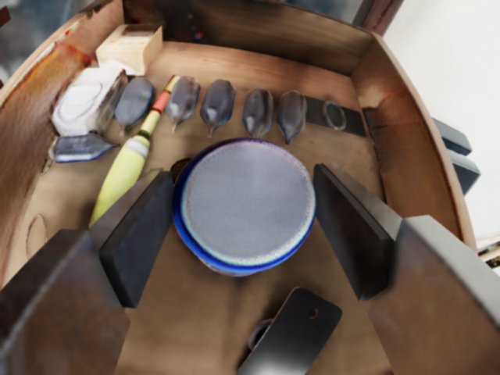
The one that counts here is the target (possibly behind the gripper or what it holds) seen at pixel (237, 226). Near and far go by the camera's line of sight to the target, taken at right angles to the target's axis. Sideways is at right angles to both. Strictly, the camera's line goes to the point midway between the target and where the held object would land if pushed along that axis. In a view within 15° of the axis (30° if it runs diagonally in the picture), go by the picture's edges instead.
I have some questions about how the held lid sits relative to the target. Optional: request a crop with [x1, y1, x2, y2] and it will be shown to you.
[80, 90, 340, 350]
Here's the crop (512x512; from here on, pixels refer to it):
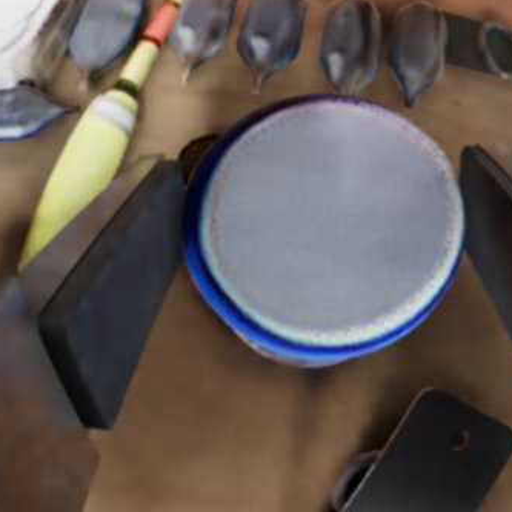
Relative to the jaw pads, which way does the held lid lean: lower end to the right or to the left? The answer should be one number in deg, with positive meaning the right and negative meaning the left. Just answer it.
0
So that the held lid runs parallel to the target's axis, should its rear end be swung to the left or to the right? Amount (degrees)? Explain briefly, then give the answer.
Lower end at (323, 221)
10 mm back along its center line: (322, 193)
If it were straight, that would be at (334, 194)
The difference has a component of 11.3 px to the left
At about 6.73 px/mm, that's 11.3 / 6.73 = 1.7 mm
Its rear end leans asin(1.7 / 10) = 10° that way, so its lower end points to the right
Final answer: Right, 10°
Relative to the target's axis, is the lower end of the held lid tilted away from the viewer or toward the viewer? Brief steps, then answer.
Lower end at (323, 221)
10 mm back along its center line: (322, 193)
If it were straight, that would be at (334, 194)
The difference has a component of 3.8 px toward the viewer
At about 5.86 px/mm, that's 3.8 / 5.86 = 0.6 mm
Its rear end leans asin(0.6 / 10) = 3° that way, so its lower end points away from the viewer
Final answer: Away
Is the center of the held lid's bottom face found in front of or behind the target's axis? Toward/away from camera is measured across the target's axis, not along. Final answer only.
In front
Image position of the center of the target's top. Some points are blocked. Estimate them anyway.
(310, 268)
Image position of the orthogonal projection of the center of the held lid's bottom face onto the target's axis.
(337, 208)
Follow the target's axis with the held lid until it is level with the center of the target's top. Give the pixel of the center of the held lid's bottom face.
(300, 279)
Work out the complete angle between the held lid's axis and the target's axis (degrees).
10°
